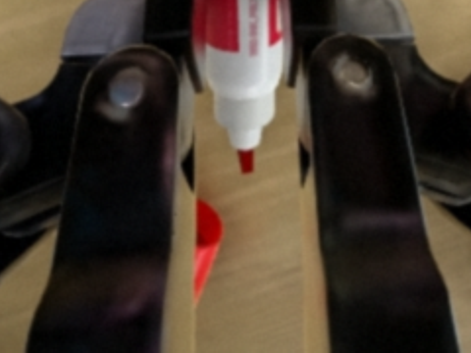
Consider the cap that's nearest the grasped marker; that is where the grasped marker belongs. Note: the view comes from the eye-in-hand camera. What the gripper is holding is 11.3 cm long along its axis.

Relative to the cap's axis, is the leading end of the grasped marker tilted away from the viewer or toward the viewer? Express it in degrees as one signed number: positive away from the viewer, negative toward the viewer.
6
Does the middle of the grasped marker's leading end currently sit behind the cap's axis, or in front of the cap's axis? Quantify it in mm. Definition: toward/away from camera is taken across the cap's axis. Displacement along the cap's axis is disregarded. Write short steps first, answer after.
Leading end at (246, 169), cap at (195, 221)
Gap along the axis ≈ 30.8 mm
Pushed straight in, it lands at (192, 284)
Its miss has a component of 54.9 px toward the viewer
Scale that way ≈ 3.45 px/mm
Offset = 54.9 / 3.45 = 15.9 mm
Final answer: in front, 15.9 mm
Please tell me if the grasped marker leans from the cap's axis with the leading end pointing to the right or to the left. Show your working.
Leading end at (246, 169)
30 mm back along its center line: (244, 40)
If it were straight, that would be at (302, 50)
The difference has a component of 56.9 px to the left
At about 4.77 px/mm, that's 56.9 / 4.77 = 11.9 mm
Its tail end leans asin(11.9 / 30) = 23° that way, so its leading end points to the right
Final answer: right
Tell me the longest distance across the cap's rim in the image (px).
55 px
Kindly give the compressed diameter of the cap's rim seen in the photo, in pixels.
41 px
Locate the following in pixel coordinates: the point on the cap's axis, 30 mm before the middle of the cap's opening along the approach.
(241, 123)
